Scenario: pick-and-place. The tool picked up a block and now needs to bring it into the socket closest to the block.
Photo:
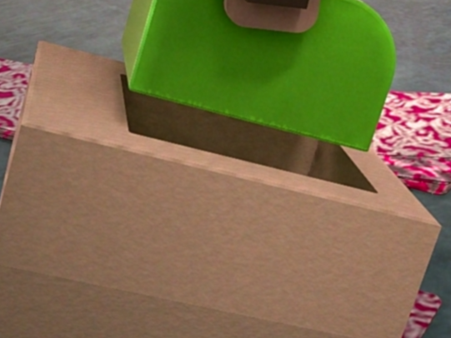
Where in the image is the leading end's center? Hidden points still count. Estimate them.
(235, 94)
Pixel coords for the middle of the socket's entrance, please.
(240, 129)
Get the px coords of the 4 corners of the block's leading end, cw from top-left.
(120, 42), (318, 96), (368, 153), (128, 91)
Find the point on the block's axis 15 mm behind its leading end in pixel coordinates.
(251, 42)
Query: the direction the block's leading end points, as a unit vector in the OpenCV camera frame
[-0.30, 0.93, 0.22]
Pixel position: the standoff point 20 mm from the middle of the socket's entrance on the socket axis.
(260, 61)
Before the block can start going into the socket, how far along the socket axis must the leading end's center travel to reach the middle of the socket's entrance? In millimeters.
9 mm
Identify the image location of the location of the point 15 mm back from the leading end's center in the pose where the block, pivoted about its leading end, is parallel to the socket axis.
(251, 42)
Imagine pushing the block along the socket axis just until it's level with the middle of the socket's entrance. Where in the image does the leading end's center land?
(226, 125)
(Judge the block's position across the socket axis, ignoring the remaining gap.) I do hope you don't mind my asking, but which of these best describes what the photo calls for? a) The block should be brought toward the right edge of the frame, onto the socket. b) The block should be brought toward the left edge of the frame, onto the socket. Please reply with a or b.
a
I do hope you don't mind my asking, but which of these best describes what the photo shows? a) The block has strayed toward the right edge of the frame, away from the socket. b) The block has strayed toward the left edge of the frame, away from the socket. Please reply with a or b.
b
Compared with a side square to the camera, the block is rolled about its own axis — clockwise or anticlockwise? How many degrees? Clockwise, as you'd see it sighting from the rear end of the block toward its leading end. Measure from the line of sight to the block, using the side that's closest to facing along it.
anticlockwise, 11°
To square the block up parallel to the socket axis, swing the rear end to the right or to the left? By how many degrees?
0°
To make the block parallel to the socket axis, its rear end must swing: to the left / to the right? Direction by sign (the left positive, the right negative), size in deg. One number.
0
